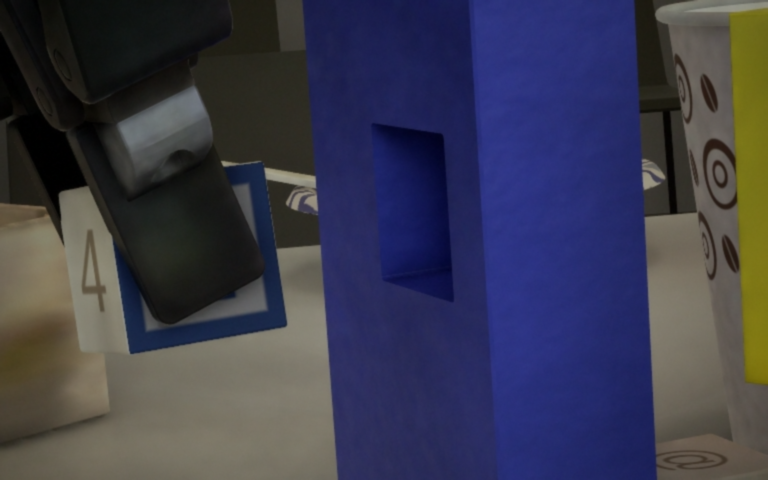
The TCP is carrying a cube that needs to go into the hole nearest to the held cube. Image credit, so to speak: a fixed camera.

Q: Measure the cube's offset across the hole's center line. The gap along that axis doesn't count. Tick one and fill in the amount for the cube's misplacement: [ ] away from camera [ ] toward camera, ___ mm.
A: Away from camera, 2.5 mm
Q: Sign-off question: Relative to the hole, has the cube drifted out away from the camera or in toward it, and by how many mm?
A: Out away from the camera, 2.5 mm
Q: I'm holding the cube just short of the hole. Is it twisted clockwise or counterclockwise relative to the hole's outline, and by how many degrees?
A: Counterclockwise, 9 degrees.
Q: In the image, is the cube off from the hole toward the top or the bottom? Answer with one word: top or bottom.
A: bottom
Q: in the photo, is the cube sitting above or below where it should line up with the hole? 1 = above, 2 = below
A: 2
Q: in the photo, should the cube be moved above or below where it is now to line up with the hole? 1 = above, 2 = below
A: 1
